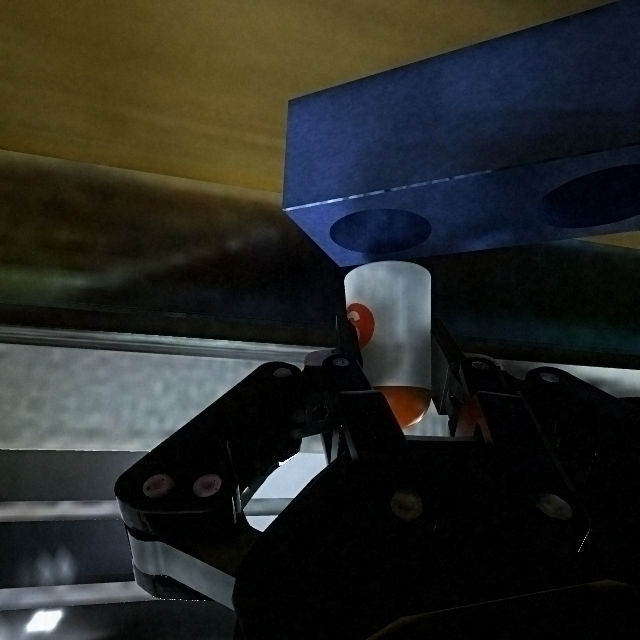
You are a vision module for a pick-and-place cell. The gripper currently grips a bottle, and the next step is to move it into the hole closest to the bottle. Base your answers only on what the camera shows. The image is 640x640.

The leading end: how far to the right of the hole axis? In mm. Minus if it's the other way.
+2.7
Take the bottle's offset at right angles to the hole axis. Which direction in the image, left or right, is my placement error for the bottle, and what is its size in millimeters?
Right, 2.7 mm
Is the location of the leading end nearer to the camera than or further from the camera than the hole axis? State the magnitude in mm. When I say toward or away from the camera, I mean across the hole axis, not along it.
13.3 mm further
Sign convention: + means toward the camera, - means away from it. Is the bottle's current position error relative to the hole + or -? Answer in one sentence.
The error is -.
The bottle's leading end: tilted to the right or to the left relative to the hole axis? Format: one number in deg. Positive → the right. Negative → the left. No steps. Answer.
-1
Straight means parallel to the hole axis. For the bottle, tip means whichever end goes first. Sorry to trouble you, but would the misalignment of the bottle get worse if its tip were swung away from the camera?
Yes
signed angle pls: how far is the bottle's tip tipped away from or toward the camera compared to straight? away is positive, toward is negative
+4°
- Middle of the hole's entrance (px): (379, 233)
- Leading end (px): (386, 278)
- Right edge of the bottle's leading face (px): (430, 276)
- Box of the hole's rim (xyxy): [329, 208, 431, 253]
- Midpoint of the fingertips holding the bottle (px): (384, 338)
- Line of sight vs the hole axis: 64°
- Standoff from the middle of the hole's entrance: 13.7 mm
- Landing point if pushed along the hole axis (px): (386, 247)
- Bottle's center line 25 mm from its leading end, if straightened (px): (387, 338)
